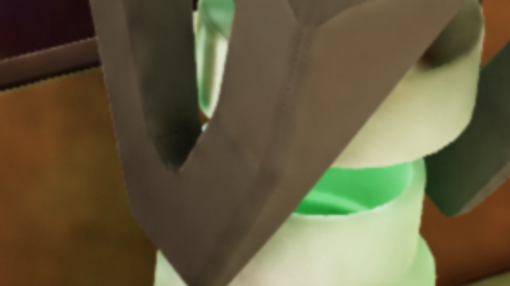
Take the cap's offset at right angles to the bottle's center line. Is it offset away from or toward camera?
Toward
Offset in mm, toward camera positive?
2.4 mm
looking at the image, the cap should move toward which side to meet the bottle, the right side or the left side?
the left side
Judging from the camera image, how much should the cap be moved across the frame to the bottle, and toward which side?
1.7 mm toward the left
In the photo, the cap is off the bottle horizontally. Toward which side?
The right side
